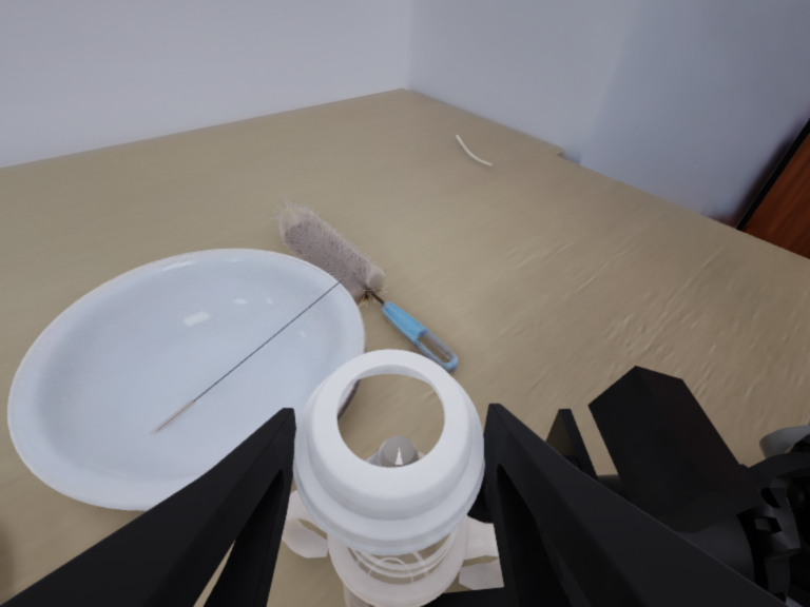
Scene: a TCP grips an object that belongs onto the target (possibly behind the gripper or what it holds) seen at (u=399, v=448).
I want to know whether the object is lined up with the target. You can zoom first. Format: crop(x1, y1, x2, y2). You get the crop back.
crop(250, 330, 520, 600)
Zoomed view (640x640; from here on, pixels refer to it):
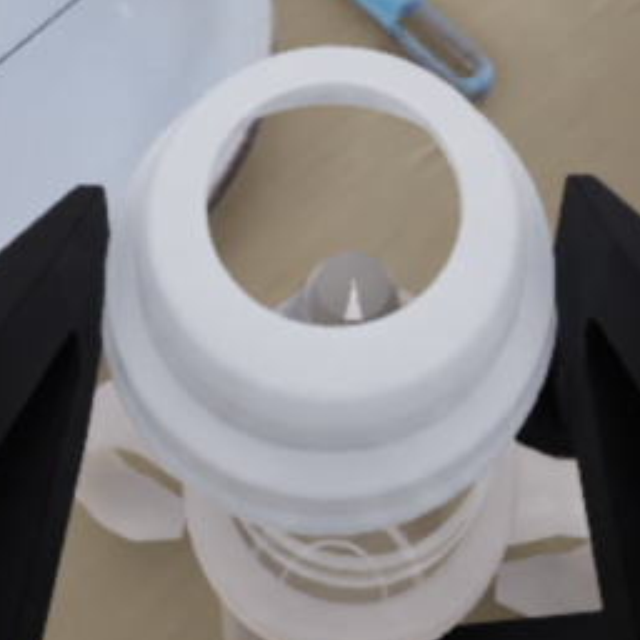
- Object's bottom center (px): (330, 280)
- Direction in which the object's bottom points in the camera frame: [-0.05, 0.62, 0.78]
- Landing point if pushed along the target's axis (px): (327, 323)
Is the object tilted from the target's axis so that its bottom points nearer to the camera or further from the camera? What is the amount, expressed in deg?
Further, 9 deg
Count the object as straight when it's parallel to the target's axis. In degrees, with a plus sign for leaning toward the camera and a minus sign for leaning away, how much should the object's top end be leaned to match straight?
-9°
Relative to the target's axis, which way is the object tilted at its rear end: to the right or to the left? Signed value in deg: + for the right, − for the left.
0
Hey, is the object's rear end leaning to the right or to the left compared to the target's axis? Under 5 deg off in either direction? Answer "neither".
neither
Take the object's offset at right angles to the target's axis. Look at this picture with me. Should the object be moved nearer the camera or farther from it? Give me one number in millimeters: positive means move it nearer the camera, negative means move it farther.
-5.9 mm
